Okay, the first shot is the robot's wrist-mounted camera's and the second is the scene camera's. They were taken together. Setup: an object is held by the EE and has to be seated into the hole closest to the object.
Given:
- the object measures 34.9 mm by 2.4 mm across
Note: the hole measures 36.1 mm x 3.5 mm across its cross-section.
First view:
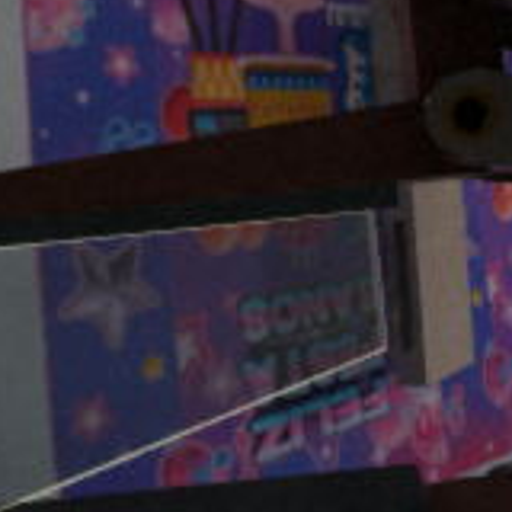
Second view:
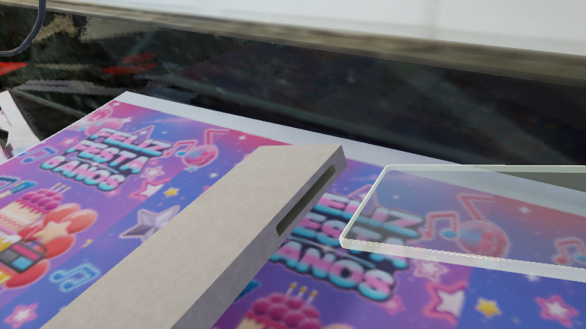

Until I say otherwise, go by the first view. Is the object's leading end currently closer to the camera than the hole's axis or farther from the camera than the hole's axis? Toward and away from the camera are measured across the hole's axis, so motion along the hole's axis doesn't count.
closer

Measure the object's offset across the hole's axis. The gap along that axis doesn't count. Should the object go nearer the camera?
No

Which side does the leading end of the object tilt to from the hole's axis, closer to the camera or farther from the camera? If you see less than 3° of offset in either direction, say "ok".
ok

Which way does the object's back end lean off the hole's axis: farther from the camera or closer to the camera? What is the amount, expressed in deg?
1° farther

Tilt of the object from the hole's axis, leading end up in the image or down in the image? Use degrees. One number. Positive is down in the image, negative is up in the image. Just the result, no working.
-1

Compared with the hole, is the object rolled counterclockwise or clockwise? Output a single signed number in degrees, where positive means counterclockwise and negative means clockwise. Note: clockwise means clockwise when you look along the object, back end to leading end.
2
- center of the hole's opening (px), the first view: (403, 287)
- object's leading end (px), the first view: (377, 278)
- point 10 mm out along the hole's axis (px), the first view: (388, 291)
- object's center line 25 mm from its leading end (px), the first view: (328, 290)
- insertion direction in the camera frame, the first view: [0.46, 0.00, 0.89]
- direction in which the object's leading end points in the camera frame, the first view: [0.46, -0.02, 0.89]
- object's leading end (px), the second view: (364, 201)
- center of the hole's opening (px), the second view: (308, 196)
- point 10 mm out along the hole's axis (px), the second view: (336, 198)
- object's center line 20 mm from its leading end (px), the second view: (439, 205)
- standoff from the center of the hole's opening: 21.9 mm
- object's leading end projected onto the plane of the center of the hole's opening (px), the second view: (299, 197)
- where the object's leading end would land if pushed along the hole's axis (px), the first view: (411, 270)
